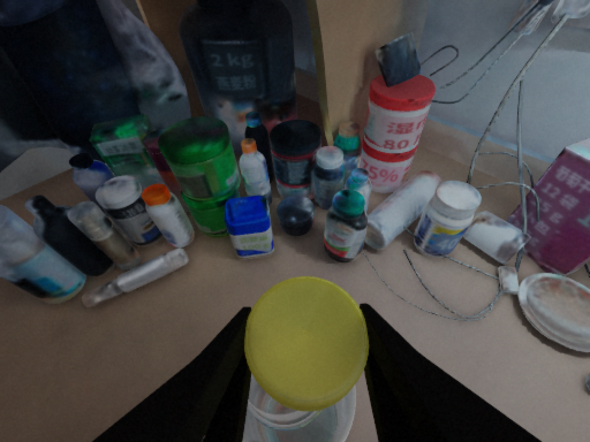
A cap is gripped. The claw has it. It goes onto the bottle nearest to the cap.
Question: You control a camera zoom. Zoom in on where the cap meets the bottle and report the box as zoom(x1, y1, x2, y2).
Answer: zoom(200, 192, 450, 442)
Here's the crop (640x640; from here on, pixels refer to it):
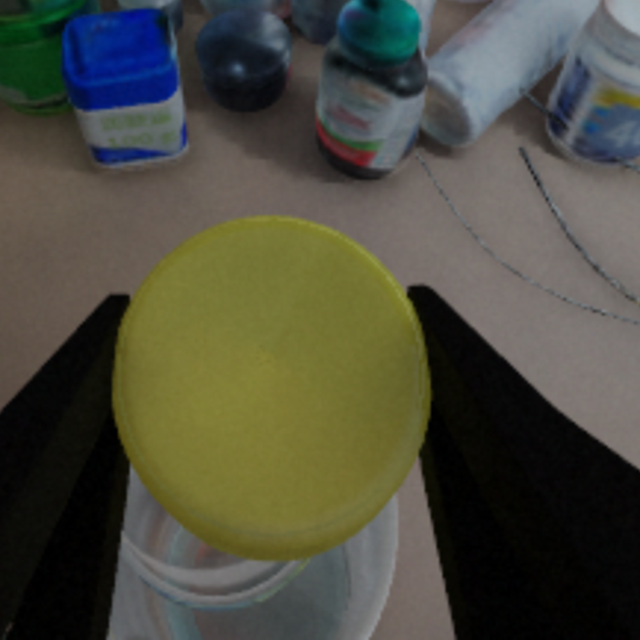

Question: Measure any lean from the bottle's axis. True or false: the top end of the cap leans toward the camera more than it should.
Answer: True

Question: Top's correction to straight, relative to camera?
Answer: 2.8° away from the camera.

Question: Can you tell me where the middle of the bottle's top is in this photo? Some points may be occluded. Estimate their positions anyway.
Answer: (205, 426)

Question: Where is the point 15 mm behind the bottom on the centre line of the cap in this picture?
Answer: (269, 363)

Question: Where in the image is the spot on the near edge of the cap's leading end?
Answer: (313, 556)

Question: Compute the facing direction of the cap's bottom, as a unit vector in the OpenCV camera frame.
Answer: [0.04, 0.61, 0.79]

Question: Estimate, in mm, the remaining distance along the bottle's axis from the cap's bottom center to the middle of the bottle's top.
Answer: 8 mm

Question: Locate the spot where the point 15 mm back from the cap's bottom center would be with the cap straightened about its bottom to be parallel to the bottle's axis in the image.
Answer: (267, 357)

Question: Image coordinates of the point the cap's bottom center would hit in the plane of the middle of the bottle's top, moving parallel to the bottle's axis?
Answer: (272, 407)

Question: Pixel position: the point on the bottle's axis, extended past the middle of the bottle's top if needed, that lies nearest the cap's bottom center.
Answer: (200, 412)

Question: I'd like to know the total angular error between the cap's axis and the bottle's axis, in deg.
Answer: 2.8°

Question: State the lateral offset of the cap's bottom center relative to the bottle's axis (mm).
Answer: 11 mm
